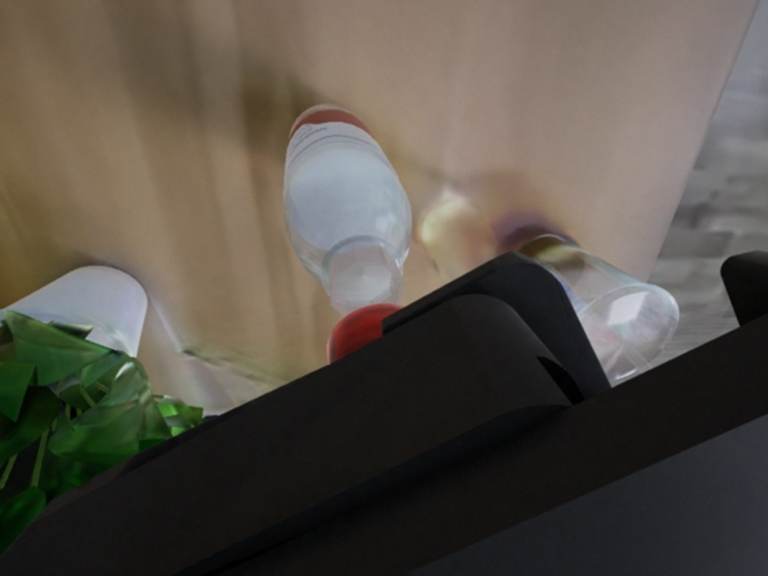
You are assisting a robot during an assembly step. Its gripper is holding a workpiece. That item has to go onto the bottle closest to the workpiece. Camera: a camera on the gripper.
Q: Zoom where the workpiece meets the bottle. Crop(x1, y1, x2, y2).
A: crop(290, 240, 490, 440)
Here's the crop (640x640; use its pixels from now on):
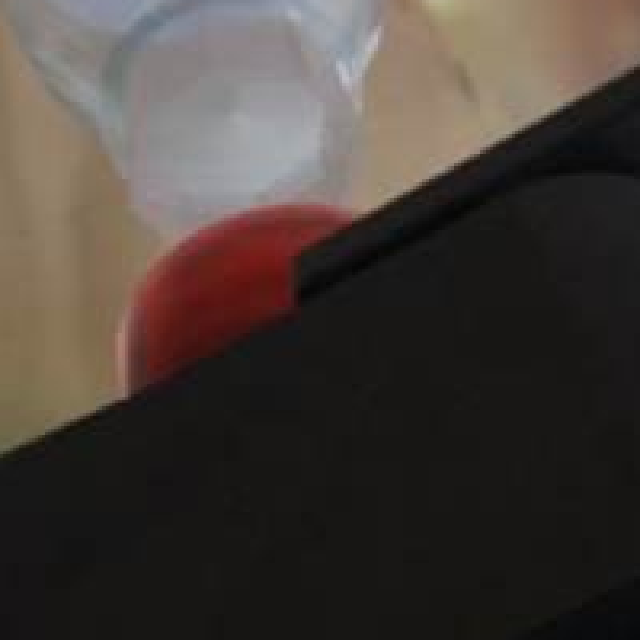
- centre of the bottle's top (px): (247, 172)
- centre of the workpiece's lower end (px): (289, 342)
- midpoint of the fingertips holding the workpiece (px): (306, 378)
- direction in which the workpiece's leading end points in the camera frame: [-0.16, -0.53, 0.84]
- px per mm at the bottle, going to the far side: 7.5
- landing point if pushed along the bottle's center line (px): (249, 187)

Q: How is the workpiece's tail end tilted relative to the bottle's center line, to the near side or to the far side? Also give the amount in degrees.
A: 0.0 deg

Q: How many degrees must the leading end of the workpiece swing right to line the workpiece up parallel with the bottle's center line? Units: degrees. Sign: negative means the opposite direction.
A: -0.5

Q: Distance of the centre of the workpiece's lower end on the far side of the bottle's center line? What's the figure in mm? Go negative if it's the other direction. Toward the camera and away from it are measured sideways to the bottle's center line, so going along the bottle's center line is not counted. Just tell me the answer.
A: 2.1

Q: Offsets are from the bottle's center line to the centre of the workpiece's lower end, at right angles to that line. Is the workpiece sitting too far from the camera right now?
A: Yes
